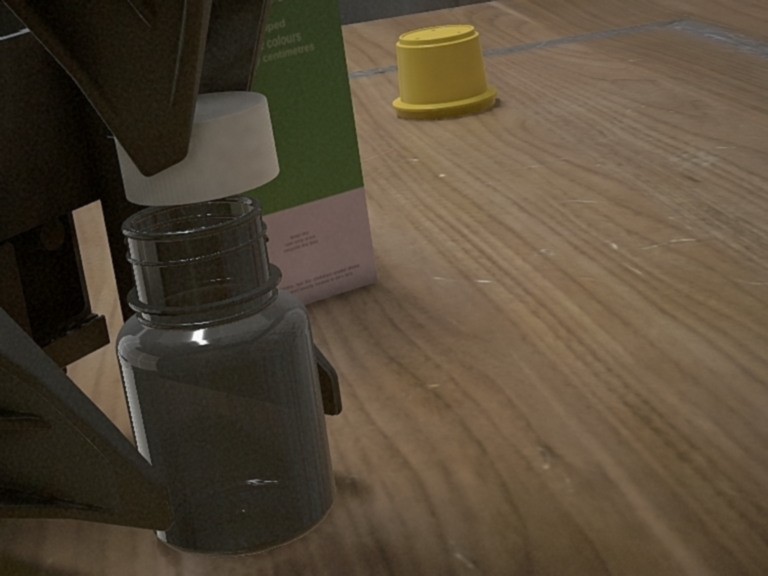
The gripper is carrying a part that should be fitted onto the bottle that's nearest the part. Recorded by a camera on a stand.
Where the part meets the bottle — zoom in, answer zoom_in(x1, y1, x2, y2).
zoom_in(40, 40, 310, 310)
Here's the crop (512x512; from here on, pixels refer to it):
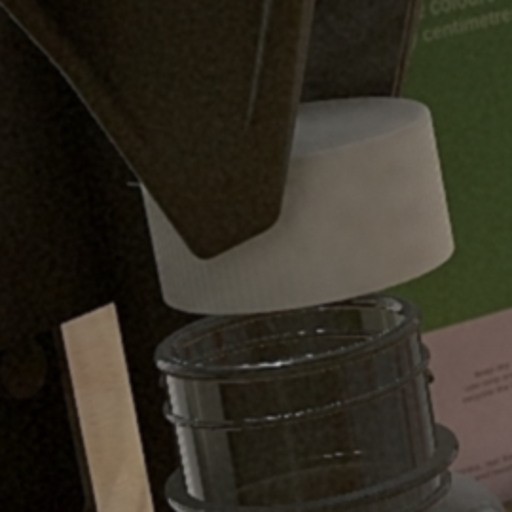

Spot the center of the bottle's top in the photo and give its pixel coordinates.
[287, 327]

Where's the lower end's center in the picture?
[309, 272]

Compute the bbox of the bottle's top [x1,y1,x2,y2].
[152, 290, 420, 368]

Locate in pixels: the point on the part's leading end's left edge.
[163, 298]

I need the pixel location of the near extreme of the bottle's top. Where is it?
[292, 362]

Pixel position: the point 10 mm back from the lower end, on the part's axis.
[295, 196]

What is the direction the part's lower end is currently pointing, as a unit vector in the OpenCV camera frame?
[0.15, 0.94, 0.30]

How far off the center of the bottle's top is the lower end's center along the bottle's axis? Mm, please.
3.2 mm

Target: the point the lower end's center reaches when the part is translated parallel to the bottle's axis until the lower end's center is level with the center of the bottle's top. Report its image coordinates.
[313, 296]

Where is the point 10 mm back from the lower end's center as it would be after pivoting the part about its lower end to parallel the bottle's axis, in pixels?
[296, 196]

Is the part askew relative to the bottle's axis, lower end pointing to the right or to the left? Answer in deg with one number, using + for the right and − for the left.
0.7

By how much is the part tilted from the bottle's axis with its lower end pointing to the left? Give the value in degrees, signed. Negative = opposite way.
-0.7

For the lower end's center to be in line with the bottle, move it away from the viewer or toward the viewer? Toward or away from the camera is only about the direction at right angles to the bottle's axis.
toward

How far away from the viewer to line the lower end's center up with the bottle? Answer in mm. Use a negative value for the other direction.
-13.9

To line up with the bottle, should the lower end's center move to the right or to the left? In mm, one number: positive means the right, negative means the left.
-3.9
